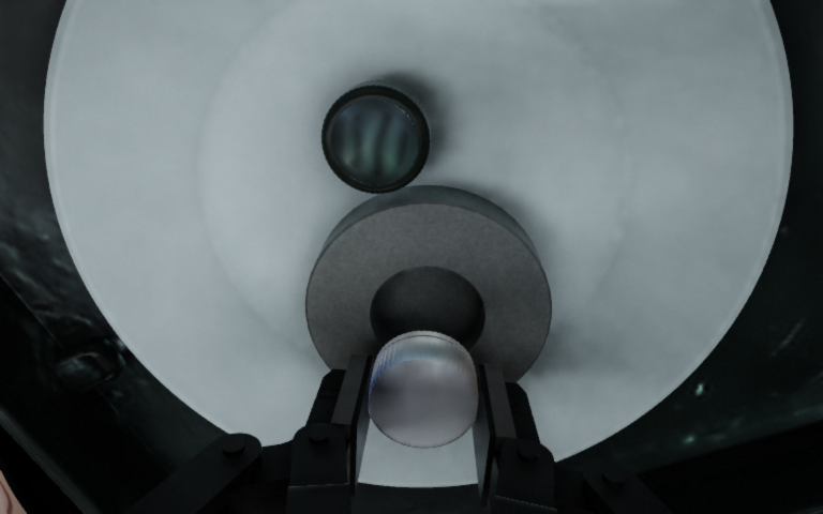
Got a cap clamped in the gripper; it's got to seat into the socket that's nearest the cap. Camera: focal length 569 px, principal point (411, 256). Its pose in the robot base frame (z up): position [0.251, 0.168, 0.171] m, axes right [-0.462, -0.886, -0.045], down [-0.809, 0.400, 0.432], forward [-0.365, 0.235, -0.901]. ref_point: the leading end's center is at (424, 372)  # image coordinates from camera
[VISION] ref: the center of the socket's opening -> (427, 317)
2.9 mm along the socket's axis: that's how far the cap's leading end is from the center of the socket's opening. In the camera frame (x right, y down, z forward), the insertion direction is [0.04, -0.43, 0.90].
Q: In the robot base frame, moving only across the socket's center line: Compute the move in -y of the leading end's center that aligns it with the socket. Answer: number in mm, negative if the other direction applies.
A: 9.3

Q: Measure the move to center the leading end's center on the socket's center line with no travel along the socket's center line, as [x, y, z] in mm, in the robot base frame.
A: [16.3, -9.3, 0.0]
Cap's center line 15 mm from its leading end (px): (422, 404)
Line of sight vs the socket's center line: 32 degrees
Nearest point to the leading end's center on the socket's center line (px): (427, 322)
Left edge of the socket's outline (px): (369, 315)

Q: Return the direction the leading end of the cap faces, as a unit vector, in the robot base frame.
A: [0.00, 0.00, -1.00]

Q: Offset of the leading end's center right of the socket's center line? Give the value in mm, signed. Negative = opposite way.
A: -0.3
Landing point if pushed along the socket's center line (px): (424, 367)
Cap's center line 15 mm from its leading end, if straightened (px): (422, 403)
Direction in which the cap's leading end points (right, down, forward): [0.05, -0.43, 0.90]

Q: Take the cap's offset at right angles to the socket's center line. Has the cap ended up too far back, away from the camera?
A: Yes
